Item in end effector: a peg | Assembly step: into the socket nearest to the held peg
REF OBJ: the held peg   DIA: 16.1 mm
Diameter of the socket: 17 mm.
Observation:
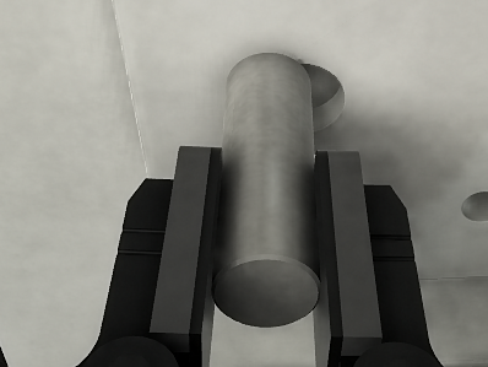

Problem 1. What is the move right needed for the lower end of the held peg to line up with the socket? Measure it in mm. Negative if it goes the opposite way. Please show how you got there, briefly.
Leading end at x=268, y=85, socket at x=300, y=99
Gap along the axis ≈ 0.9 mm
Pushed straight in, it lands at x=268, y=82
Its miss has a component of 31.4 px left
Scale that way ≈ 5.18 px/mm
Offset = 31.4 / 5.18 = 6.1 mm
Final answer: 6.1
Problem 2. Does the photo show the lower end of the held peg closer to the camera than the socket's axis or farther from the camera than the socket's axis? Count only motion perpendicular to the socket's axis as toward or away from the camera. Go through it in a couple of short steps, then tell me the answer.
Leading end at x=268, y=85, socket at x=300, y=99
Gap along the axis ≈ 0.9 mm
Pushed straight in, it lands at x=268, y=82
Its miss has a component of 17.8 px closer to the camera
Scale that way ≈ 4.06 px/mm
Offset = 17.8 / 4.06 = 4.4 mm
Final answer: closer
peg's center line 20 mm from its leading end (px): x=267, y=156
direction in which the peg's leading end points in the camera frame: [-0.02, -0.58, 0.82]
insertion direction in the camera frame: [-0.02, -0.58, 0.81]
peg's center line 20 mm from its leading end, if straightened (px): x=267, y=157
